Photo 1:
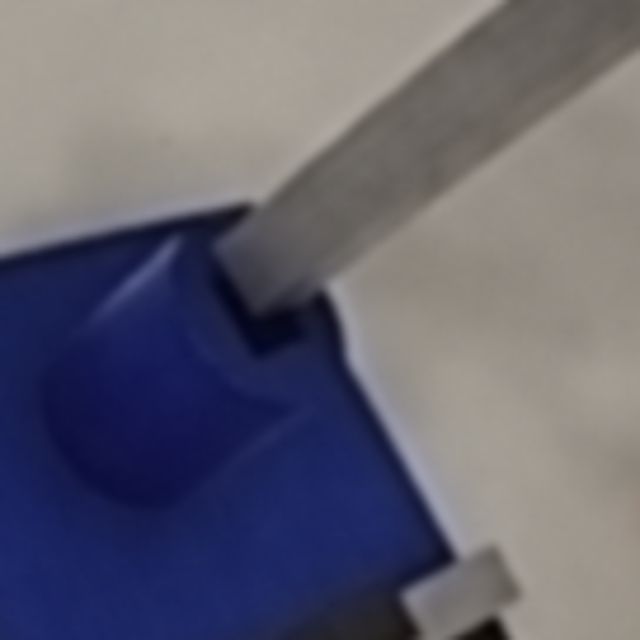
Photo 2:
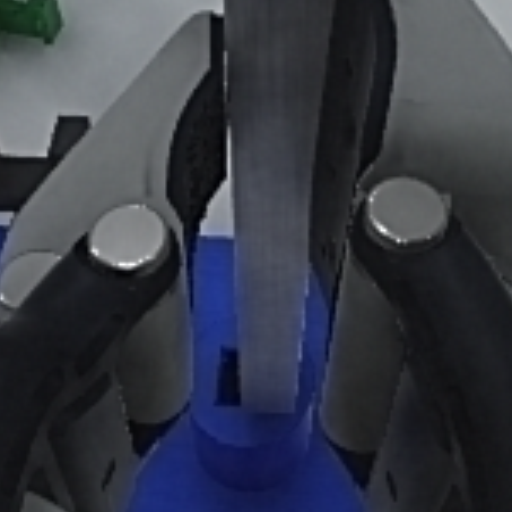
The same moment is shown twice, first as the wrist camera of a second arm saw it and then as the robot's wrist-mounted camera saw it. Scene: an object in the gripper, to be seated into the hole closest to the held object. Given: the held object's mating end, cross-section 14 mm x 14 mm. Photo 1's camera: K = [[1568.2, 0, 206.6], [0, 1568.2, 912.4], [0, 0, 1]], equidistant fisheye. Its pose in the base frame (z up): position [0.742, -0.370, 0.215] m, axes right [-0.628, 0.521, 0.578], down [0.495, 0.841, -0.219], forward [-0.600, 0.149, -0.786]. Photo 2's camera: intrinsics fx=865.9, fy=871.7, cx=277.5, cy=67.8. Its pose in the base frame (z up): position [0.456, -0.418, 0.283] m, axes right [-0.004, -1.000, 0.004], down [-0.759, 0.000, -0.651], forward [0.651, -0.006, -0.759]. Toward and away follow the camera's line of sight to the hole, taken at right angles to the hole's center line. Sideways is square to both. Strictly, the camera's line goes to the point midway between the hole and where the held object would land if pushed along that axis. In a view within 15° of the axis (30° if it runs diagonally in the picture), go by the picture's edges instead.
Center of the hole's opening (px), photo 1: [262, 309]
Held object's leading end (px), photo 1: [258, 275]
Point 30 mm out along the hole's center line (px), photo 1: [383, 214]
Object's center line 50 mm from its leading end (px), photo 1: [470, 102]
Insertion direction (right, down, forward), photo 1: [-0.58, 0.22, 0.79]
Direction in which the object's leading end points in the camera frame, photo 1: [-0.59, 0.25, 0.77]
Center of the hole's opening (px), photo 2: [248, 377]
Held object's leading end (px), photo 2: [268, 386]
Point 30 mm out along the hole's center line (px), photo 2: [245, 329]
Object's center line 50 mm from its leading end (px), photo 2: [271, 307]
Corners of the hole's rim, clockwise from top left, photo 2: [222, 348], [277, 351], [274, 407], [217, 404]
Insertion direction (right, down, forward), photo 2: [0.00, 0.65, 0.76]
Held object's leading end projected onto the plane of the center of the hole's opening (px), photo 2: [268, 387]
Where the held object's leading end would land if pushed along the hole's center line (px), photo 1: [254, 277]

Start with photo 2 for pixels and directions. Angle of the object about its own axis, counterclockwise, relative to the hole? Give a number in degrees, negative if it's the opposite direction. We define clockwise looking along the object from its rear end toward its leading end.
1

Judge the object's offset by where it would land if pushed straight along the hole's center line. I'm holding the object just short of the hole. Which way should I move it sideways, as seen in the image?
Left.

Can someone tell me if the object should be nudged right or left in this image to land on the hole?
It should be nudged left.

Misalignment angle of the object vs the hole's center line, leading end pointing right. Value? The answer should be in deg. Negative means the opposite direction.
-1

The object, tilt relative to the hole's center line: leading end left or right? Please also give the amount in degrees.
Left, 1°

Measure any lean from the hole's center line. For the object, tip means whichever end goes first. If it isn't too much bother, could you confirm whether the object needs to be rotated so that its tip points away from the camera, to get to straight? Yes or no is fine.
No

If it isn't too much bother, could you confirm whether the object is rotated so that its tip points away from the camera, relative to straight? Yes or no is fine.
Yes

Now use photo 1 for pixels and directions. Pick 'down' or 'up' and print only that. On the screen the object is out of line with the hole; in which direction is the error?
up

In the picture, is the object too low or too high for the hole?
It's too high in the picture.
